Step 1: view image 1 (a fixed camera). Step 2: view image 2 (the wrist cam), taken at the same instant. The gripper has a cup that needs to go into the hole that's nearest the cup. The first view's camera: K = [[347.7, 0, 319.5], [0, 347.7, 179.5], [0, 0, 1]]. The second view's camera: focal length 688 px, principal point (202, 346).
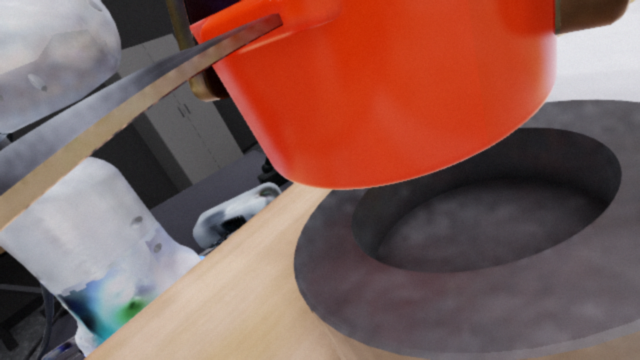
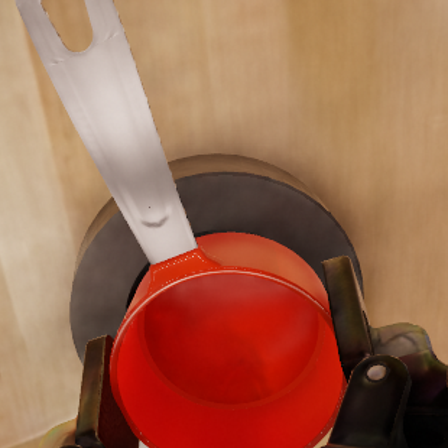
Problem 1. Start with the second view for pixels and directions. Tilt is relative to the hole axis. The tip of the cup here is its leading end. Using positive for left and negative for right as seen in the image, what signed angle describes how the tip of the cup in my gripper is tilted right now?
-8°
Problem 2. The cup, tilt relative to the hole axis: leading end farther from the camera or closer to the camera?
farther
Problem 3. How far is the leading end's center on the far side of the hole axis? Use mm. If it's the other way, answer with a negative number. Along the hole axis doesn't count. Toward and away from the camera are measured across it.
-12.1
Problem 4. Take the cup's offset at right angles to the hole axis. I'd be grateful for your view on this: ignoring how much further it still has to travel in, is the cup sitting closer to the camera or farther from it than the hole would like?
closer
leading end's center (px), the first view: (395, 108)
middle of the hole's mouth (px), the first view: (462, 186)
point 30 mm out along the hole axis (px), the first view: (426, 80)
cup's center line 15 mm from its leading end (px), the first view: (374, 42)
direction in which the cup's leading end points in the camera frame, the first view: [0.38, 0.78, 0.49]
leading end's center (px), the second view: (230, 327)
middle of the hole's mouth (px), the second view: (219, 318)
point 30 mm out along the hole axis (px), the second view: (231, 364)
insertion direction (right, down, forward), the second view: [-0.10, -0.50, 0.86]
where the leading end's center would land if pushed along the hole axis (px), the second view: (218, 285)
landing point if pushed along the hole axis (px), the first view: (436, 213)
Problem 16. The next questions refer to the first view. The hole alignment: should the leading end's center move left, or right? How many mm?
8.4 mm right
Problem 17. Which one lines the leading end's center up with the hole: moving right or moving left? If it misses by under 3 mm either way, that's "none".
right
